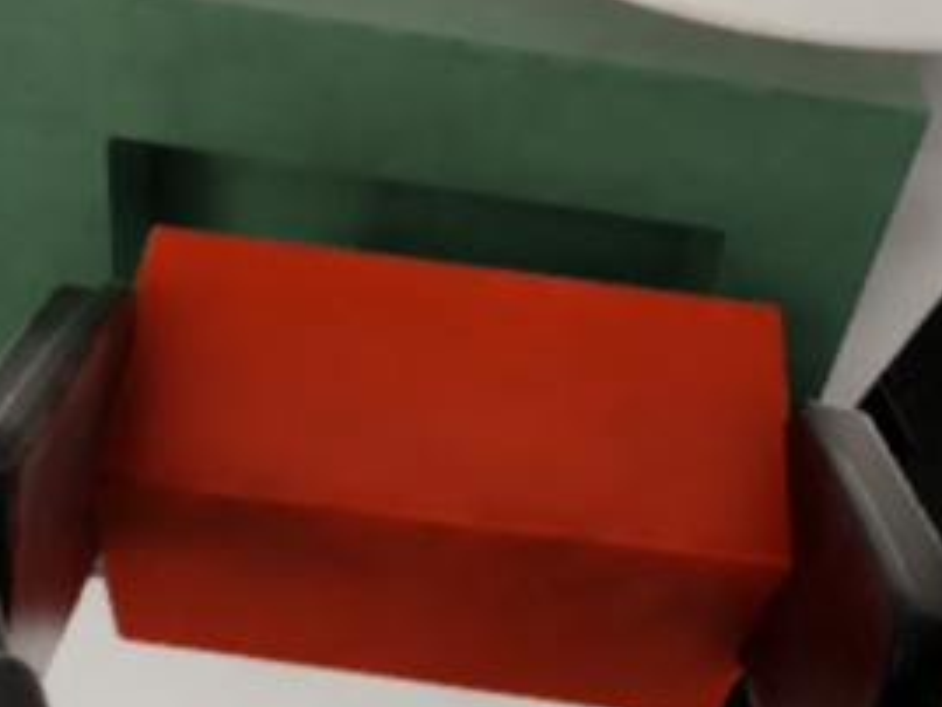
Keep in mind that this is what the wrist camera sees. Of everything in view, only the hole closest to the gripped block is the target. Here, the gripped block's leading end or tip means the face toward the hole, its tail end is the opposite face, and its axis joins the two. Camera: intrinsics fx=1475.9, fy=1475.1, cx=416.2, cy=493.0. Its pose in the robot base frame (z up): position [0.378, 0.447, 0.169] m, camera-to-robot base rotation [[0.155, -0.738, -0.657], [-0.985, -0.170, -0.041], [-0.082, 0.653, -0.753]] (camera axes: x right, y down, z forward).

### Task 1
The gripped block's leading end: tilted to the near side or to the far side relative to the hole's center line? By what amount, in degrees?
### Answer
13 deg to the near side
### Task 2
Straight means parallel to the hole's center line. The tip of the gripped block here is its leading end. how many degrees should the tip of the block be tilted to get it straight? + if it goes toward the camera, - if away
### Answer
-13°
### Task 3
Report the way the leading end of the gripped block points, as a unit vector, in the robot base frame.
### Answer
[0.23, 0.01, -0.97]
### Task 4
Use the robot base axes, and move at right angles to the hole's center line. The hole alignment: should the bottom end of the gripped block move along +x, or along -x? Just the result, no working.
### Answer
-x
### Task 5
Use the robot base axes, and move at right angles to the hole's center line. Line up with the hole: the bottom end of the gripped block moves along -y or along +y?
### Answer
+y
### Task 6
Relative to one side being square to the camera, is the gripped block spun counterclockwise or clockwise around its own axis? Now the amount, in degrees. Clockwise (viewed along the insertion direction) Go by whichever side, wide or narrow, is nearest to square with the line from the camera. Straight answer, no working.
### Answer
1 deg clockwise
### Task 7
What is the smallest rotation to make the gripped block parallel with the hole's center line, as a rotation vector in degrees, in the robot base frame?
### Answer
[-1, 13, 0]
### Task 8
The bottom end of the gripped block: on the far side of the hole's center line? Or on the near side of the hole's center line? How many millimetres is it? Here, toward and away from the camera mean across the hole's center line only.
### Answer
3 mm to the near side
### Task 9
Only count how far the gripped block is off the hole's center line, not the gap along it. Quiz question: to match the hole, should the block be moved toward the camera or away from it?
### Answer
Away from it
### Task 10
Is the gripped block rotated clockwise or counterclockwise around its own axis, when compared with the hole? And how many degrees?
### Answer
1 deg counterclockwise
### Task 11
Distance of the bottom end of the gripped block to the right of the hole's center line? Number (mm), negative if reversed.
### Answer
6
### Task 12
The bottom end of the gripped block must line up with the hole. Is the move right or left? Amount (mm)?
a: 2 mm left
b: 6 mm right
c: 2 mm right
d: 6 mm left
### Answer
d
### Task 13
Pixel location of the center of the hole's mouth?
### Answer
(399, 321)
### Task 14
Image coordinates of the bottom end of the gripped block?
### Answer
(451, 360)
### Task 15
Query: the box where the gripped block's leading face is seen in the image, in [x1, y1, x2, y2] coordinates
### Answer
[158, 217, 770, 475]
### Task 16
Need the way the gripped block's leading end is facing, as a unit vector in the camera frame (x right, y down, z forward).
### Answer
[0.10, -0.81, 0.58]
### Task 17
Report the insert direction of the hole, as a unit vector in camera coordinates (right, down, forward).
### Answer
[0.08, -0.65, 0.75]
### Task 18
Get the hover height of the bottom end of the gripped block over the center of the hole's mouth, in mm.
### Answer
9
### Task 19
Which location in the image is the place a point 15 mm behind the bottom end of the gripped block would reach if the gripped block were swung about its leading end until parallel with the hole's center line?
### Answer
(441, 457)
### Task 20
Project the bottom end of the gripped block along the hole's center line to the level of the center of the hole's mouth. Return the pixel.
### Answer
(457, 307)
